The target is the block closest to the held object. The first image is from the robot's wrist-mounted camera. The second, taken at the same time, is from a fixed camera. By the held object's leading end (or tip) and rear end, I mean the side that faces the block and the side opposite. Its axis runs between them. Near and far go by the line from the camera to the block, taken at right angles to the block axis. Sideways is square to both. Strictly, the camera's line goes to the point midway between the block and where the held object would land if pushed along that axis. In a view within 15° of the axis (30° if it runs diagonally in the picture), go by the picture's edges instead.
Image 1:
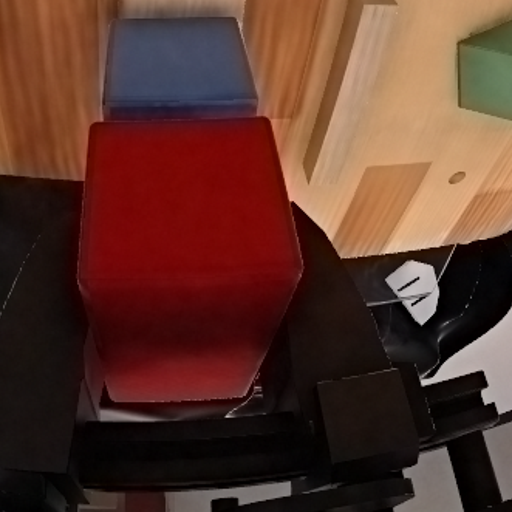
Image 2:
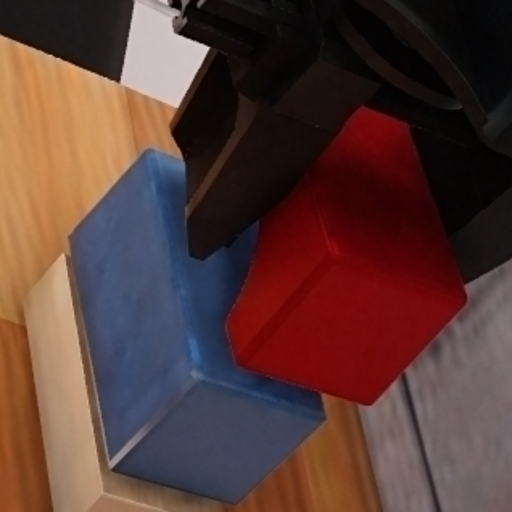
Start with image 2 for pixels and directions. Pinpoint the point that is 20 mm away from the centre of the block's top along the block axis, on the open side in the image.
[300, 207]
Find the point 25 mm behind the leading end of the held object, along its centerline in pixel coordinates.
[348, 172]
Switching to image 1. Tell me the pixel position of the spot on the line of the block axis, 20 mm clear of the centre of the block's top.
[179, 279]
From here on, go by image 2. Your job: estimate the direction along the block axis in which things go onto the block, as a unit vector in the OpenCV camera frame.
[-0.57, 0.65, 0.51]
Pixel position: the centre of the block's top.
[237, 277]
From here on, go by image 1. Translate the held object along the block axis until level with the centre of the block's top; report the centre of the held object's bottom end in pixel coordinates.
[174, 188]
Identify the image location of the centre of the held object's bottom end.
[176, 220]
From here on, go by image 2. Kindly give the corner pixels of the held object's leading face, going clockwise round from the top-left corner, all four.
[170, 124], [299, 171], [371, 412], [232, 369]
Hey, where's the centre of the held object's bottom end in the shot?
[268, 264]
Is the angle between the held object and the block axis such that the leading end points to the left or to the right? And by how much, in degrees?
Right, 1°
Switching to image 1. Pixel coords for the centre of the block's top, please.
[175, 199]
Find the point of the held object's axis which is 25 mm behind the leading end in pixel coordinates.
[182, 333]
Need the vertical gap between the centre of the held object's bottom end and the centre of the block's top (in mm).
8.2 mm
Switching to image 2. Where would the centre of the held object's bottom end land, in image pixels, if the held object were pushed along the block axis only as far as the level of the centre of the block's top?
[242, 293]
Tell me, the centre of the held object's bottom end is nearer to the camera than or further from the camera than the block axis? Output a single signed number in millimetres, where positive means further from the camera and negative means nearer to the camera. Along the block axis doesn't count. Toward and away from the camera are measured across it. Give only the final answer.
-2.8
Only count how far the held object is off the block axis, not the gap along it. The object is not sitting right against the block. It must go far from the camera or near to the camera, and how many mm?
Far from the camera, by 2.8 mm.
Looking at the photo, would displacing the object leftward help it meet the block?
Yes
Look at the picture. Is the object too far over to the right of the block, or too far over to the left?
right
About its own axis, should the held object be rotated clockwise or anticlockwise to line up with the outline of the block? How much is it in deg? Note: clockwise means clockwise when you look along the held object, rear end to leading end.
Clockwise, 1°
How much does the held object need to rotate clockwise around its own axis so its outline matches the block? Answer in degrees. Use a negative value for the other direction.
1
